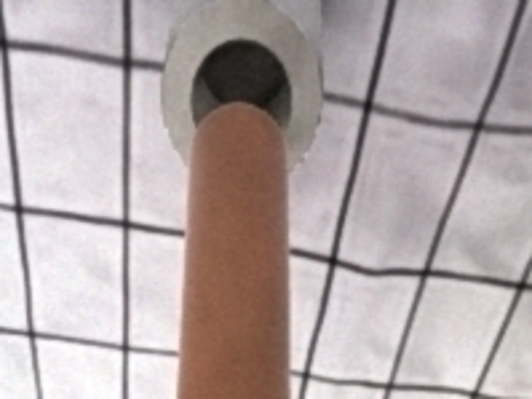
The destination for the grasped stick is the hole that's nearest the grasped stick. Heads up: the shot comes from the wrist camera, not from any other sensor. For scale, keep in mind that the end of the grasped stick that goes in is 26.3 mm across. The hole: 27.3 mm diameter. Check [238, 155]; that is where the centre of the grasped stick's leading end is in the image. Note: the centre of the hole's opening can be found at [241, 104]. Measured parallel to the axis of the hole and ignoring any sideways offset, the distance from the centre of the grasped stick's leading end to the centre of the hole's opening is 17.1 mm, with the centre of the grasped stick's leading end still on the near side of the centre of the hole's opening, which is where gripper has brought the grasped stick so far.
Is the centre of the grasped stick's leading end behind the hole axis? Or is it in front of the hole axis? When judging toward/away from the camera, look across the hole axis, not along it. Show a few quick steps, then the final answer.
Leading end at [238, 155], hole at [241, 104]
Gap along the axis ≈ 17.1 mm
Pushed straight in, it lands at [240, 122]
Its miss has a component of 17.6 px away from the viewer
Scale that way ≈ 4.47 px/mm
Offset = 17.6 / 4.47 = 3.9 mm
Answer: Behind
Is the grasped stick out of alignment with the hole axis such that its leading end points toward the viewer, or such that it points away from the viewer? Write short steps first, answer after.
If it were straight, the grasped stick would be seen about 25° from end-on
It's seen about 32° from end-on
Its tail end leans 32 - 25 = 7° away from the viewer, so its leading end points toward the viewer
Answer: Toward
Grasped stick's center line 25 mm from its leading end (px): [236, 223]
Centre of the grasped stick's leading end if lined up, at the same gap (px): [239, 137]
